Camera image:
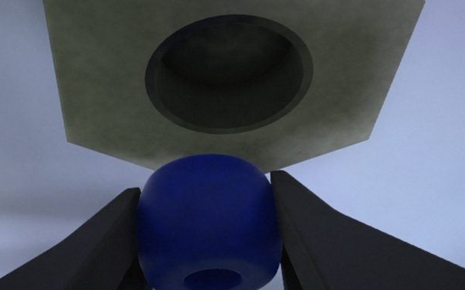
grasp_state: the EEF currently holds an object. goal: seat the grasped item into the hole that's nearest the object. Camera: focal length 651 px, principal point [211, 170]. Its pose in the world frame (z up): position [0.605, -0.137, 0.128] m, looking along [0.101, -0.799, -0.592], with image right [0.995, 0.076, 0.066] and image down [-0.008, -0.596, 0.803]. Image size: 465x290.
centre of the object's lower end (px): [205, 182]
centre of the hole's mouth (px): [229, 80]
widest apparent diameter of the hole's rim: 149 px
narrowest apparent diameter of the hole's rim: 105 px
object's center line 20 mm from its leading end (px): [212, 275]
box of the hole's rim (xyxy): [154, 22, 303, 128]
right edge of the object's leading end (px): [266, 177]
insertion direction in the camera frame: [-0.07, -0.80, 0.59]
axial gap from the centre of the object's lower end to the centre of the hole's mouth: 15.7 mm
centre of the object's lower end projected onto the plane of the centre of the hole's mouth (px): [201, 123]
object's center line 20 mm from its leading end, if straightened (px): [212, 271]
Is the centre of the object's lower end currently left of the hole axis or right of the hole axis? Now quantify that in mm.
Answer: left, 6.7 mm
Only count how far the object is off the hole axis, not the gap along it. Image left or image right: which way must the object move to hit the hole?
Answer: Image right
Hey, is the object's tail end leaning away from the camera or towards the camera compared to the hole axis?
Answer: away
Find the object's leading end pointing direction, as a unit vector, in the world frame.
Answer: [-0.01, 0.08, -1.00]
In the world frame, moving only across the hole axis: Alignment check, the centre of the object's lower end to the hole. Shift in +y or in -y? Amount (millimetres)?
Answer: +y, 13.3 mm
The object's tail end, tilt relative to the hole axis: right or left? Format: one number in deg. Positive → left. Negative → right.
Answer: 0
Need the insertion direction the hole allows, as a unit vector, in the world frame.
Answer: [0.00, 0.00, -1.00]
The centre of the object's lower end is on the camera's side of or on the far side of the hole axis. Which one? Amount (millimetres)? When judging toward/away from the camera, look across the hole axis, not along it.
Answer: far side, 12.5 mm
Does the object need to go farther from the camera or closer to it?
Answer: Closer to the camera, by 12.5 mm.
